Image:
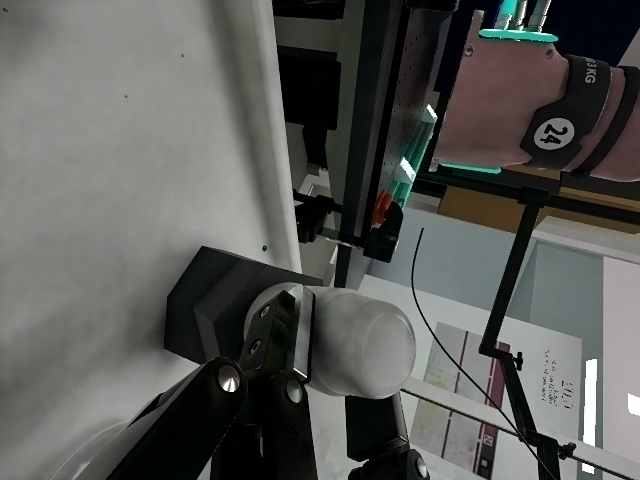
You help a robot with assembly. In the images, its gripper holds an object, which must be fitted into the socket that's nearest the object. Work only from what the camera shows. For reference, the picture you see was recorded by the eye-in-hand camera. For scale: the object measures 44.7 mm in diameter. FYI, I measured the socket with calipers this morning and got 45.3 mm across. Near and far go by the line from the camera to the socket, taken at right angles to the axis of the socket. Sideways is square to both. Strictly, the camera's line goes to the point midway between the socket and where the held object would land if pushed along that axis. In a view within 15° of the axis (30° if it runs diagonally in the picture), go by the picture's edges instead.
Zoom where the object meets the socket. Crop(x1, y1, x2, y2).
crop(190, 210, 430, 450)
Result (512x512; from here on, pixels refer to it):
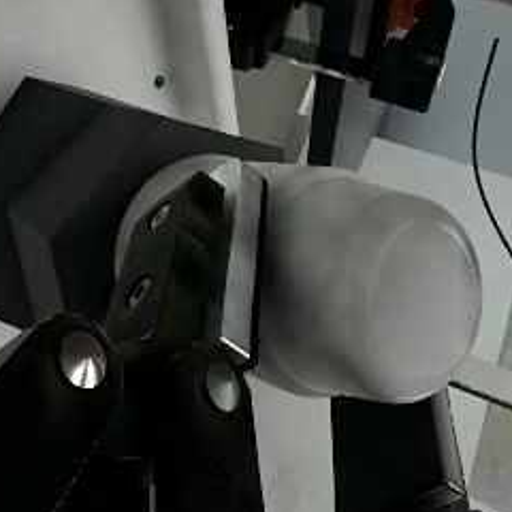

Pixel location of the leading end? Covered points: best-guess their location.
(206, 252)

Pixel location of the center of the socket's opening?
(193, 260)

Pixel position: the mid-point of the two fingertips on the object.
(297, 251)

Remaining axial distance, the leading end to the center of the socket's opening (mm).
3.9 mm

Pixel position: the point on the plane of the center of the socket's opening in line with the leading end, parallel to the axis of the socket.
(198, 247)

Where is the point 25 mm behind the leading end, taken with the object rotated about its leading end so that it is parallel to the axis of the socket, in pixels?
(267, 284)

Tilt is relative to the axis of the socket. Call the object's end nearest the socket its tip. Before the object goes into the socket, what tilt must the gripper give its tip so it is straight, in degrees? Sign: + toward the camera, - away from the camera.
+6.7°

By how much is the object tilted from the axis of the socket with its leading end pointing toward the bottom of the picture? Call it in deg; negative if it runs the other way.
+6.8

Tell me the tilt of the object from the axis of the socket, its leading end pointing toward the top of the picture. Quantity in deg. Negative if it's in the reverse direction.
-6.8
